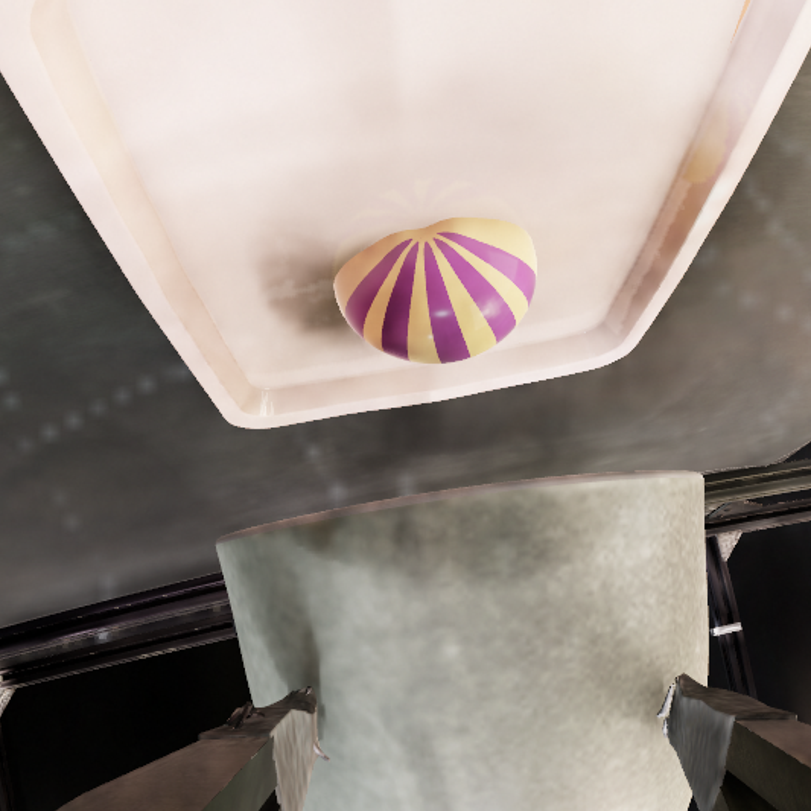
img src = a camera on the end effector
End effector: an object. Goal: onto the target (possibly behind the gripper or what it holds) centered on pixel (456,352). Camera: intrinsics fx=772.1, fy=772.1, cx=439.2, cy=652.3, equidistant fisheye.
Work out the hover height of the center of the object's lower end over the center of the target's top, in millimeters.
40.1
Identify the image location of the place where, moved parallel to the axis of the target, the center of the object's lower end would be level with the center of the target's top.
[428, 363]
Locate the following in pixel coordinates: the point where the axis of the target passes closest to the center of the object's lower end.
[491, 491]
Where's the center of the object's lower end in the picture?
[460, 500]
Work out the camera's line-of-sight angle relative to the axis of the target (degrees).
64
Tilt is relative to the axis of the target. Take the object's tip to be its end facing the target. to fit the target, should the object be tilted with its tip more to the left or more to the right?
left
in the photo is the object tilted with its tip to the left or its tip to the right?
right
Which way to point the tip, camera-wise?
Away from the camera.
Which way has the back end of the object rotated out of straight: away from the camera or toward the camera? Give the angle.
Away from the camera, 12°
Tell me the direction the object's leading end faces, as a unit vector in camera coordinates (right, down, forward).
[-0.13, -0.98, -0.14]
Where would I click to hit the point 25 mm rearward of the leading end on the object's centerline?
[473, 596]
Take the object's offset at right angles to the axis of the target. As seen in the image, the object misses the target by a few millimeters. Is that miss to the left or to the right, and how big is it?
To the left, 8.1 mm
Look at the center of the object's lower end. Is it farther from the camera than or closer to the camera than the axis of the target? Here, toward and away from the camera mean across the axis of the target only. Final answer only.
Farther
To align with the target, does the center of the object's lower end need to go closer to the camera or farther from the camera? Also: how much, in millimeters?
2.4 mm closer
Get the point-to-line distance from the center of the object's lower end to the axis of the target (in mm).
8.4
